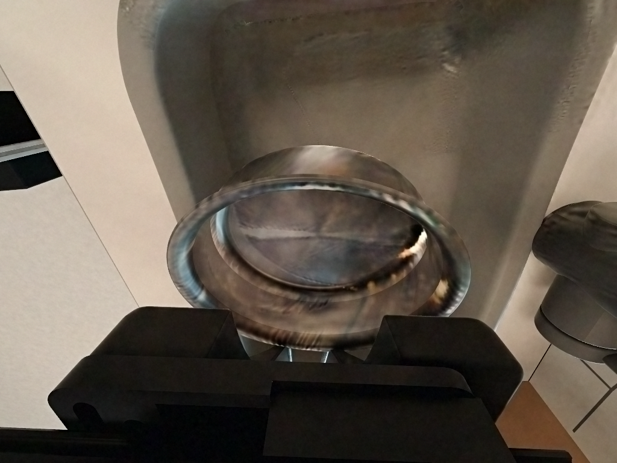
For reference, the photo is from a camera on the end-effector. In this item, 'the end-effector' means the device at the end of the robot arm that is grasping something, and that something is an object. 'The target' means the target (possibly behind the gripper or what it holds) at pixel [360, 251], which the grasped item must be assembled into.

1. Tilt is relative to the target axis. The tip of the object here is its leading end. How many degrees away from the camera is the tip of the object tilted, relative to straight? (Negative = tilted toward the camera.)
-14°

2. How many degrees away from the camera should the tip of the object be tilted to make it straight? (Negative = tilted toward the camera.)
14°

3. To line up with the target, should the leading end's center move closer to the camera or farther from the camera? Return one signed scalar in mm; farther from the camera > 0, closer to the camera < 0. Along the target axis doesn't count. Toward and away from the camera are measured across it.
24.6

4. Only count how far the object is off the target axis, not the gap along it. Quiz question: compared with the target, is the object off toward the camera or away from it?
Toward it

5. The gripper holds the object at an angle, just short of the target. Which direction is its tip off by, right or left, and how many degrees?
Right, 9 degrees

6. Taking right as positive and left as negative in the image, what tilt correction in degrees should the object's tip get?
-9°

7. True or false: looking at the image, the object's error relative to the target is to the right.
False

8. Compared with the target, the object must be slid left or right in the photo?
Right
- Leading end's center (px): [317, 235]
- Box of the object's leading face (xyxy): [223, 146, 418, 287]
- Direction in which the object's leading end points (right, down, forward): [0.09, -0.70, 0.71]
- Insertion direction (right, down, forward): [0.00, -0.49, 0.87]
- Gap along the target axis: 16.4 mm
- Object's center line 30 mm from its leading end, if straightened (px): [319, 281]
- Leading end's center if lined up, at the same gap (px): [367, 271]
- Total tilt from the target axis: 16°
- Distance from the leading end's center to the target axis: 30.9 mm
